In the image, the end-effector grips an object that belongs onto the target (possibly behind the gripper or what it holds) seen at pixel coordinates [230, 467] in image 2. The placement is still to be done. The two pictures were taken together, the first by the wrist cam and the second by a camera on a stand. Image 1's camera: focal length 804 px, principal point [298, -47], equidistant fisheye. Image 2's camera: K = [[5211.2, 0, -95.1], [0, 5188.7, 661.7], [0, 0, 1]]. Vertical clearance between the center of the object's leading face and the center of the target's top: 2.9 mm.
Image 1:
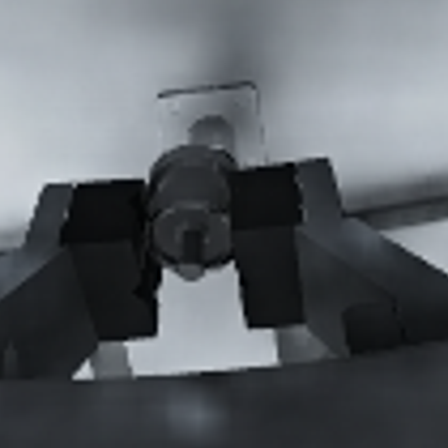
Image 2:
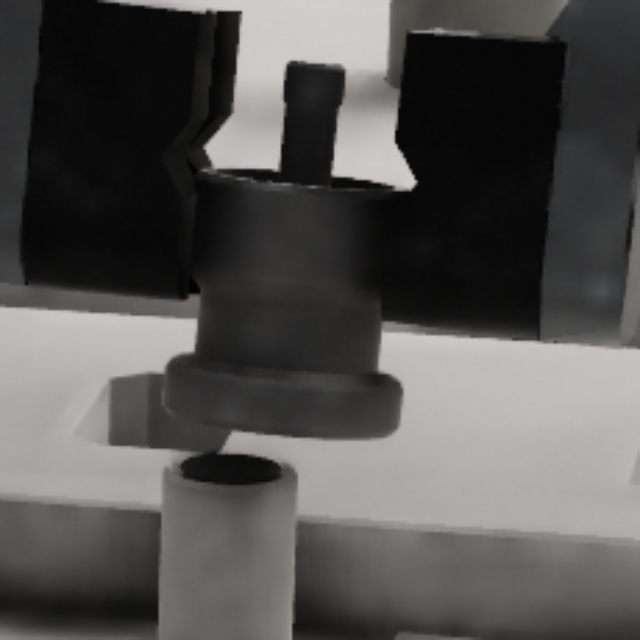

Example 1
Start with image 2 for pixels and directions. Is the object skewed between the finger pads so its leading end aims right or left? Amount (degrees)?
0 deg
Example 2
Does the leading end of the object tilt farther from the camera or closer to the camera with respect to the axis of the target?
closer
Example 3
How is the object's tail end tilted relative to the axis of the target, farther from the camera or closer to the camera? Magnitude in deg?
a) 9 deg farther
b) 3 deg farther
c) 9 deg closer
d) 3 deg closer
a
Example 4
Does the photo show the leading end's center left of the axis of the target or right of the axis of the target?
right
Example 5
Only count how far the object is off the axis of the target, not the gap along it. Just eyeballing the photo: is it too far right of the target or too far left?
It's too far right.
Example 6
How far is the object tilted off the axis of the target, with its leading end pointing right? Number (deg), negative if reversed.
-4
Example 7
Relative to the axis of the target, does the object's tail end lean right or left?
right
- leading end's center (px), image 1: [195, 182]
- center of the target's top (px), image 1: [212, 170]
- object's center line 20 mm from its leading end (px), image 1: [191, 262]
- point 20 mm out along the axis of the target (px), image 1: [214, 227]
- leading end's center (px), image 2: [279, 422]
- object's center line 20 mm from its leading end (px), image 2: [312, 97]
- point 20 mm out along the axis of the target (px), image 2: [241, 149]
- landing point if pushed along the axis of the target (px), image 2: [278, 468]
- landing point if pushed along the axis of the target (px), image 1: [195, 175]
